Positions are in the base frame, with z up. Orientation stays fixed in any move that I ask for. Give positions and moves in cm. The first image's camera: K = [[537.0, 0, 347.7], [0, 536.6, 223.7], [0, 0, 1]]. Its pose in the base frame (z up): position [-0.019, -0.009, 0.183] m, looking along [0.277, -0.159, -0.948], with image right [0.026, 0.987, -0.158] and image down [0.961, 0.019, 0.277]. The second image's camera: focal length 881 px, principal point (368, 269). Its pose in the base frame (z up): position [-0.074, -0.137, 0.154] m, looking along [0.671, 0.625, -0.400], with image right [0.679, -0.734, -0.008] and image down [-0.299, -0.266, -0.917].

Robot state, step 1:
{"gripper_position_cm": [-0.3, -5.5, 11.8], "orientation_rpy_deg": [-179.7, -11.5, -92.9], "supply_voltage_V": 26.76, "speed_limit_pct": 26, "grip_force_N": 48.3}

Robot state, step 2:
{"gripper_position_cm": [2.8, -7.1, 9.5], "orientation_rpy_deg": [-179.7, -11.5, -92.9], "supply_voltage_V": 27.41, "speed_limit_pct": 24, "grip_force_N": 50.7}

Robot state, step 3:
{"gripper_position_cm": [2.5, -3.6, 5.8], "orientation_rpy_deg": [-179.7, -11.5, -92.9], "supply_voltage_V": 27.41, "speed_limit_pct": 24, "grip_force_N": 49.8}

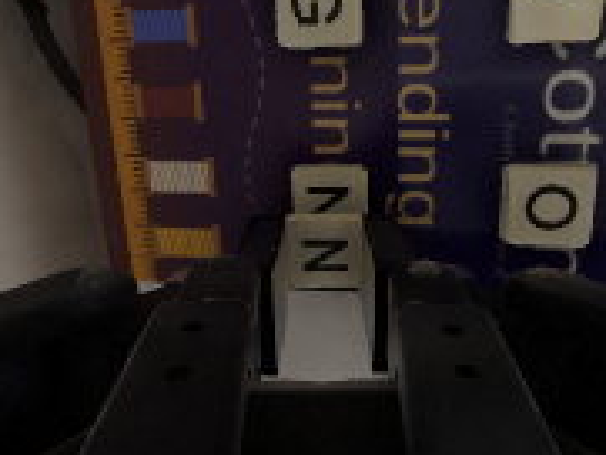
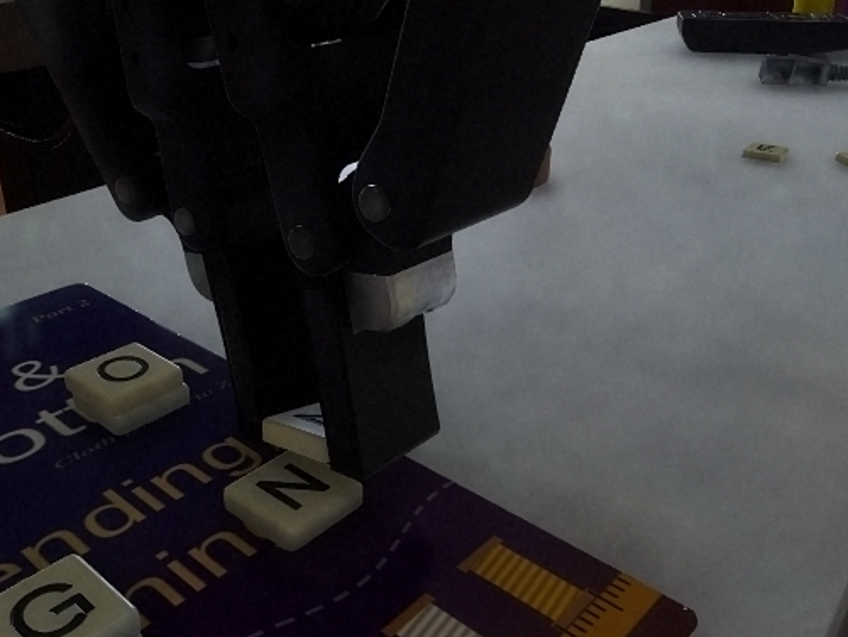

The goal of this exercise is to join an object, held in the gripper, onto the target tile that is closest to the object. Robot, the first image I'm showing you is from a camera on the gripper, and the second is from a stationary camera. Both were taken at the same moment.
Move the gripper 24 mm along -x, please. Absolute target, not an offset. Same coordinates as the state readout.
[0.1, -3.6, 5.8]

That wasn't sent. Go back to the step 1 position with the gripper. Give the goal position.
[-0.3, -5.5, 11.8]

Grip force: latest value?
49.8 N
